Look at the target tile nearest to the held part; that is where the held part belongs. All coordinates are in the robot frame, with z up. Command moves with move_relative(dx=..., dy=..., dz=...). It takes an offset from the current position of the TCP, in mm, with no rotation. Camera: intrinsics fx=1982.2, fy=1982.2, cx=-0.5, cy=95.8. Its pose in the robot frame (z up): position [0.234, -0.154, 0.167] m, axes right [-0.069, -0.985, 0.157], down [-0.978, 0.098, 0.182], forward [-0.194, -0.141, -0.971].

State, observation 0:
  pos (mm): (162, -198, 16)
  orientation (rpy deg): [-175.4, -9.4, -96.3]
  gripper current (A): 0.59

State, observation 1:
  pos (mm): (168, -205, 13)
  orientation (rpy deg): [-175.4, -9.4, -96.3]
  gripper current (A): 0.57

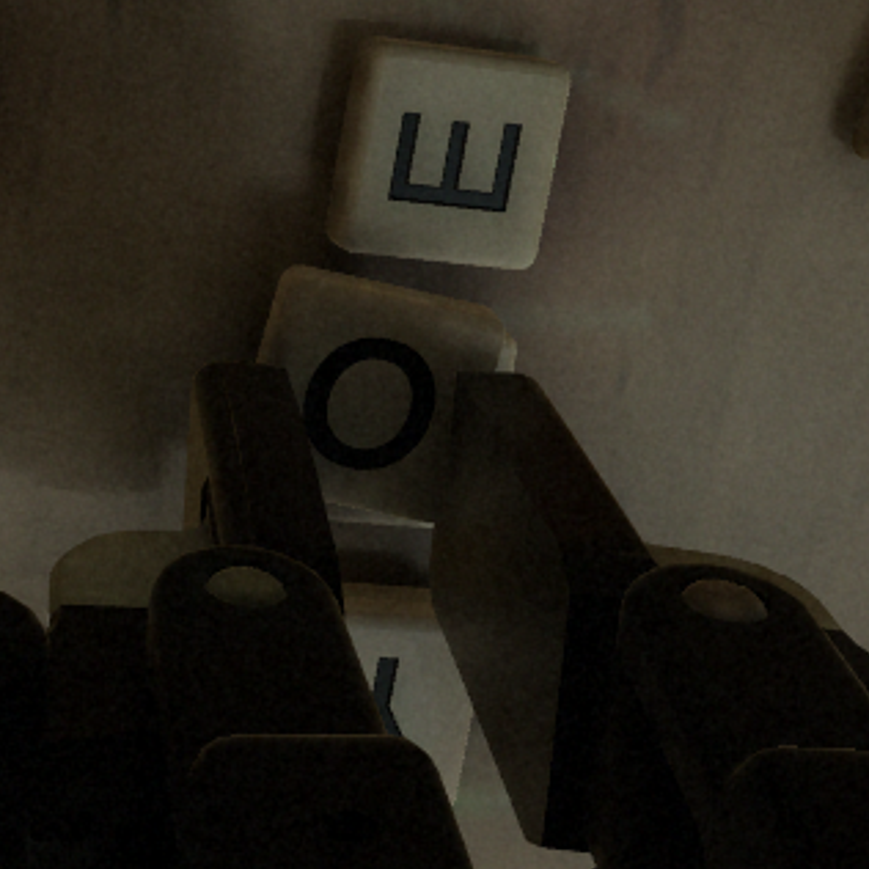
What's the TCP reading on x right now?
168 mm

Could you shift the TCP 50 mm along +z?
move_relative(dx=0, dy=0, dz=50)

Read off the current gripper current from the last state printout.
0.57 A
